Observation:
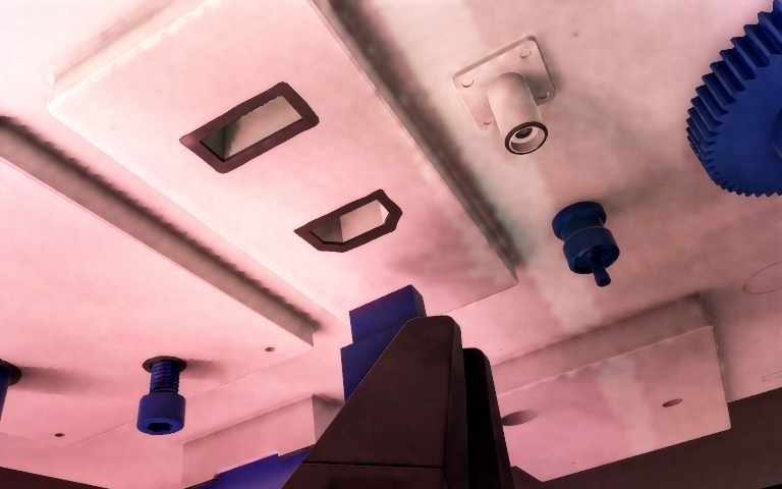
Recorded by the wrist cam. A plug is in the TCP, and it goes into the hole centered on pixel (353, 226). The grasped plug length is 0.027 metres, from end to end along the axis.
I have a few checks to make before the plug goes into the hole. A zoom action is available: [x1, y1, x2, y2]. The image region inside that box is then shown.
[240, 190, 450, 400]
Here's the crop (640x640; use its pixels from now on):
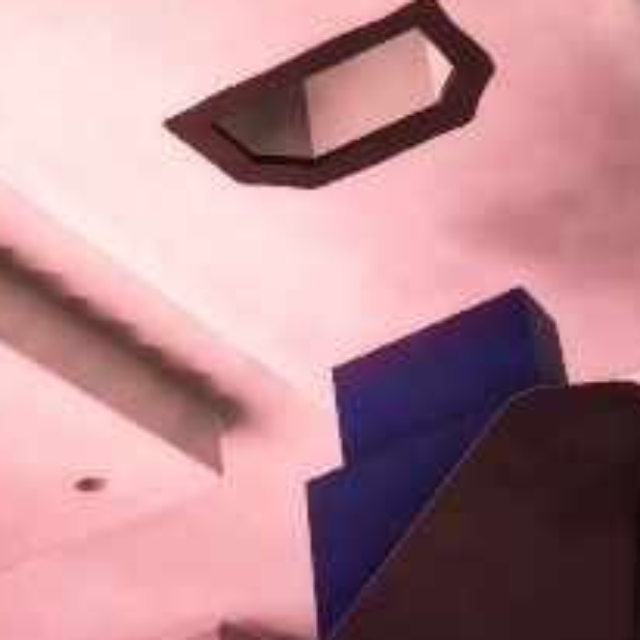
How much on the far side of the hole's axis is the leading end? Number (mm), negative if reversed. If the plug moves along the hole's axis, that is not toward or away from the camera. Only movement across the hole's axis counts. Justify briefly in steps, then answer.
Leading end at [449, 351], hole at [344, 109]
Gap along the axis ≈ 15.6 mm
Pushed straight in, it lands at [421, 190]
Its miss has a component of 91.8 px farther from the camera
Scale that way ≈ 7.44 px/mm
Offset = 91.8 / 7.44 = 12.3 mm
=> 12.3
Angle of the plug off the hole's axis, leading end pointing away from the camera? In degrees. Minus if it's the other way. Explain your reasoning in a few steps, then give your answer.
Leading end at [449, 351]
10 mm back along its center line: [466, 460]
If it were straight, that would be at [469, 466]
The difference has a component of 5.2 px closer to the camera
At about 6.11 px/mm, that's 5.2 / 6.11 = 0.9 mm
Its back end leans asin(0.9 / 10) = 5° that way, so its leading end points farther from the camera
=> 5
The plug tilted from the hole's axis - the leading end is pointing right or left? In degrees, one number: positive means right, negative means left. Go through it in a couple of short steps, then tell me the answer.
Leading end at [449, 351]
10 mm back along its center line: [466, 460]
If it were straight, that would be at [469, 466]
The difference has a component of 2.4 px left
At about 13.43 px/mm, that's 2.4 / 13.43 = 0.2 mm
Its back end leans asin(0.2 / 10) = 1° that way, so its leading end points right
=> 1
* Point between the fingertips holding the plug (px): [615, 436]
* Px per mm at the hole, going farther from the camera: 8.0
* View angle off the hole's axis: 52 deg
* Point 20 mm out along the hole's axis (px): [376, 329]
